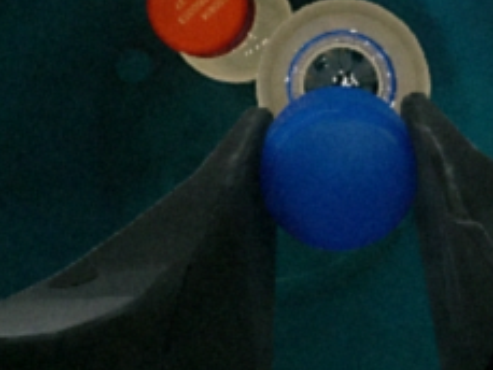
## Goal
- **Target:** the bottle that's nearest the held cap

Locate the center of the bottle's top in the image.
[340, 84]
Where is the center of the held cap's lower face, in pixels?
[338, 158]
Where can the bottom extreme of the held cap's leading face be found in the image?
[338, 227]
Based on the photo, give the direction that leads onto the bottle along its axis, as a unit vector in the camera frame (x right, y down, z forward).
[0.00, -0.04, 1.00]
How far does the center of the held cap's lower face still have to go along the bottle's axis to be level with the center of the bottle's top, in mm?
Hard to tell when looking along the axis: about 34 to 52 mm. A look from the side would help.
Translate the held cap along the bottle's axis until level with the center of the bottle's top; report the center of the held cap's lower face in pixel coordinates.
[340, 143]
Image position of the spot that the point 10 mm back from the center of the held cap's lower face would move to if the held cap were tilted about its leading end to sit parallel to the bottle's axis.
[337, 164]
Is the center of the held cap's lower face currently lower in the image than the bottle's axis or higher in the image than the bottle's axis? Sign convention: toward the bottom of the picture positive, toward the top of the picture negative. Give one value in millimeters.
15
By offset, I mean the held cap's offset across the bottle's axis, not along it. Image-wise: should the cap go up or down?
Up
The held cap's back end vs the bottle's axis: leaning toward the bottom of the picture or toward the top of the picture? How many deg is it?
down, 13 degrees
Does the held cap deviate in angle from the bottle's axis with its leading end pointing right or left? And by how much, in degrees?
left, 2 degrees
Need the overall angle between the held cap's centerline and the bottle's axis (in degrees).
14 degrees
